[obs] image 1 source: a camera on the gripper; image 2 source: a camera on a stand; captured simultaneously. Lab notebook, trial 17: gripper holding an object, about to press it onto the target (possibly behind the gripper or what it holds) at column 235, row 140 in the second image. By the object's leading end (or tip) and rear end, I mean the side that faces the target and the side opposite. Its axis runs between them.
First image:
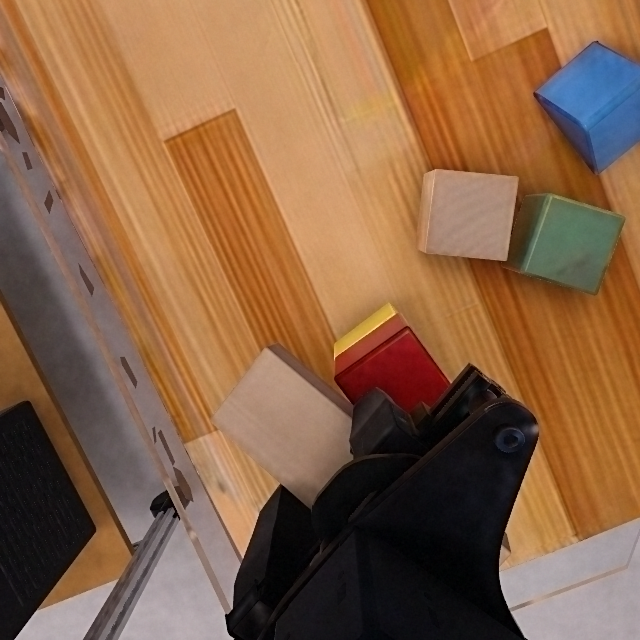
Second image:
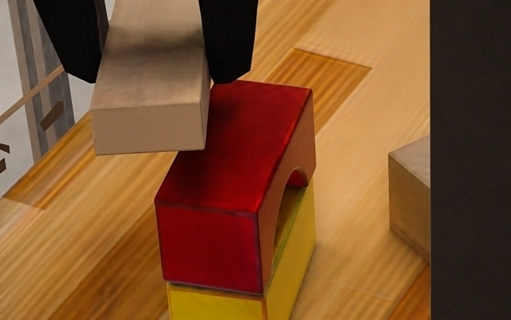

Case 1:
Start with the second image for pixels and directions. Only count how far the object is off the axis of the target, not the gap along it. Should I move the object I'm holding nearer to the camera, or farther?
I should move it nearer.

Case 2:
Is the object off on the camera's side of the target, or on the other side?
the other side

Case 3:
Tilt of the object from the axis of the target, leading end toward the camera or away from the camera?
toward

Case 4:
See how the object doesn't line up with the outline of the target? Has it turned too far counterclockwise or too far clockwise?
counterclockwise

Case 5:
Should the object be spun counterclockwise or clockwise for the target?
Clockwise

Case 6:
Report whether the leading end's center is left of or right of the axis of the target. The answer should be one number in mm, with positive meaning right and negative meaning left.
-20

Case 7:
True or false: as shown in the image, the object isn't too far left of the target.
False
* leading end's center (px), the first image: (359, 469)
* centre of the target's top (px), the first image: (425, 427)
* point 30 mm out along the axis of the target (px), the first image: (439, 464)
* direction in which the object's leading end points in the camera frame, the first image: [0.20, -0.05, 0.98]
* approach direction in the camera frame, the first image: [0.03, -0.17, 0.98]
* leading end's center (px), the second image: (160, 87)
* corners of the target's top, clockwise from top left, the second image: (216, 74), (314, 85), (256, 213), (151, 198)
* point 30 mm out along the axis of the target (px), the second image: (228, 51)
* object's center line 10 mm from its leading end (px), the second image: (156, 55)
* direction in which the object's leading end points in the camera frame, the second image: [0.07, 0.91, 0.42]
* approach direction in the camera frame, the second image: [0.06, 0.80, 0.60]
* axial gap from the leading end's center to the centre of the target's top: 12 mm
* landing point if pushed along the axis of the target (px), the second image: (163, 121)
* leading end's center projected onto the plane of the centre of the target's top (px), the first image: (358, 455)

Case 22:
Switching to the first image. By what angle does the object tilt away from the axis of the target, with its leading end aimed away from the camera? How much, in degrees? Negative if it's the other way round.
+9

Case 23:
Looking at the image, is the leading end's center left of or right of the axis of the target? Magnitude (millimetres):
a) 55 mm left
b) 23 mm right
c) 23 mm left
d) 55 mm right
c

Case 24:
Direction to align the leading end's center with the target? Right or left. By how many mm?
right, 23 mm
